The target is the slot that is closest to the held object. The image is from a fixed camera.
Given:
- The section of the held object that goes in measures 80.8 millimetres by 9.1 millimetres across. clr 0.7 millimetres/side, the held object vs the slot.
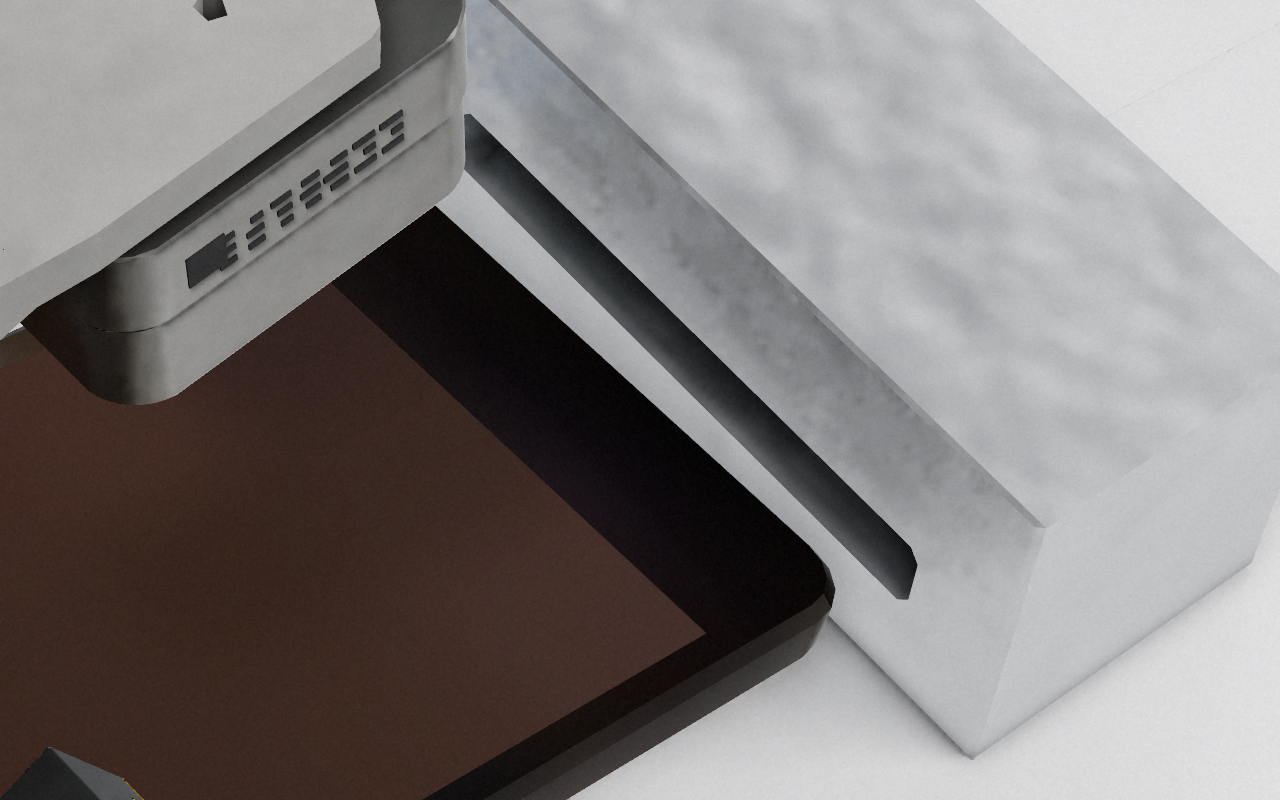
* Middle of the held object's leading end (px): (611, 390)
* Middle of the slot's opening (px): (678, 350)
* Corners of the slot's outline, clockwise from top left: (462, 105), (920, 556), (905, 608), (455, 161)
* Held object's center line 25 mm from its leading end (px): (461, 468)
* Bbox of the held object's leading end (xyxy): [393, 171, 845, 618]
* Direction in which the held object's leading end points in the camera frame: [0.68, -0.35, 0.64]
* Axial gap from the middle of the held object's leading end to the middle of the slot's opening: 10.3 mm
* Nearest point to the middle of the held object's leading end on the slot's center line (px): (612, 391)
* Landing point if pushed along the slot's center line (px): (678, 348)
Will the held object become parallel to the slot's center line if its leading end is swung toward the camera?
Yes
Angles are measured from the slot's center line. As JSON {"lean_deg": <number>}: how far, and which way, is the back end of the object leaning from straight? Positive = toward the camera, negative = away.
{"lean_deg": 13.0}
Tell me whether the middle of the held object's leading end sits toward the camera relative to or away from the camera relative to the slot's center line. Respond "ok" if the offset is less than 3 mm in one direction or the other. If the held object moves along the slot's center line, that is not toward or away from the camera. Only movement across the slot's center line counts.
ok
